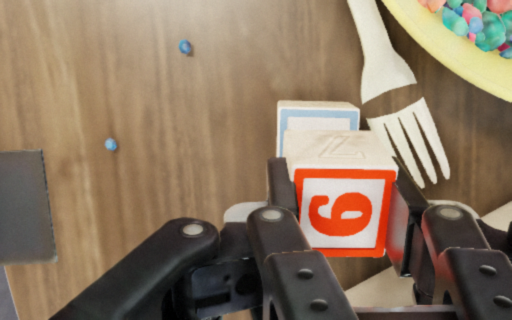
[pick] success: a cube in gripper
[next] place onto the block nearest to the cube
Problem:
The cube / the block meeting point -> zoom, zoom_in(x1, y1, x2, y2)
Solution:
zoom_in(250, 70, 430, 250)
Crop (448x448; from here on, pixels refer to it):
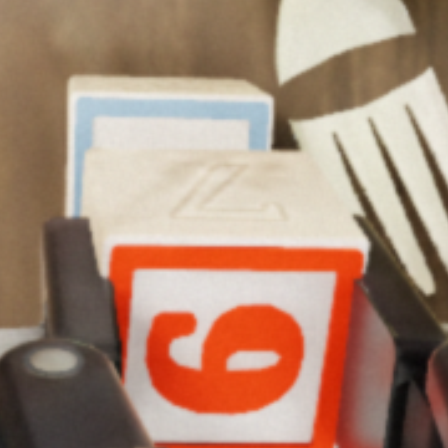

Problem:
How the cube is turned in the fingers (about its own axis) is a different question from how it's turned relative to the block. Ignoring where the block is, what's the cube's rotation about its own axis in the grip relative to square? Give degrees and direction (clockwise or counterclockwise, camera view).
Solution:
2° clockwise

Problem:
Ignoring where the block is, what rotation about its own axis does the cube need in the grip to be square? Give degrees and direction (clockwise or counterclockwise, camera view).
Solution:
2° counterclockwise

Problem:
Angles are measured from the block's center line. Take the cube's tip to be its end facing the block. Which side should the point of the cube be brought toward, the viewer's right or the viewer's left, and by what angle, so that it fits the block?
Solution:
The viewer's right, 3°

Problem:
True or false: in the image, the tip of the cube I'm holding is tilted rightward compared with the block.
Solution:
False

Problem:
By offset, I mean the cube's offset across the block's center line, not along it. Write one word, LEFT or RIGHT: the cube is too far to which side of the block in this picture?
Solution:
RIGHT

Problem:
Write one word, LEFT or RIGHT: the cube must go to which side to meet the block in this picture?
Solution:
LEFT

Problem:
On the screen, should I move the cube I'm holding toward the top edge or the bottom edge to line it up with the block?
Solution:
top

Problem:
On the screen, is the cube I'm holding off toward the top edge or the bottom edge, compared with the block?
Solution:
bottom

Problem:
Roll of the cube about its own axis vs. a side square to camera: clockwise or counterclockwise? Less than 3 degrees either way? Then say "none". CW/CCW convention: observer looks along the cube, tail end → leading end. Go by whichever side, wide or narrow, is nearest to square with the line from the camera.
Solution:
clockwise

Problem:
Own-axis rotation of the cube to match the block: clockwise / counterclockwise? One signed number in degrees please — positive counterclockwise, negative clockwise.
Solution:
+1

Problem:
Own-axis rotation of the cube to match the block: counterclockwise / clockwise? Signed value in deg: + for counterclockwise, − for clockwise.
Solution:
+1

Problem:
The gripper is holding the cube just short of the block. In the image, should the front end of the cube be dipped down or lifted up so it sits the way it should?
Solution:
down

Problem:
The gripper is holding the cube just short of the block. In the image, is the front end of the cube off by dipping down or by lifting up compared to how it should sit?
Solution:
up
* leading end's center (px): (188, 251)
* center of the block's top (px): (169, 196)
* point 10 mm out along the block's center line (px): (175, 207)
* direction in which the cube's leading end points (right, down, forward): [-0.03, -0.40, 0.92]
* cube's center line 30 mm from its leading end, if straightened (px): (215, 305)
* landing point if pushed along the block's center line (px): (177, 229)
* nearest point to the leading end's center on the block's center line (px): (179, 215)
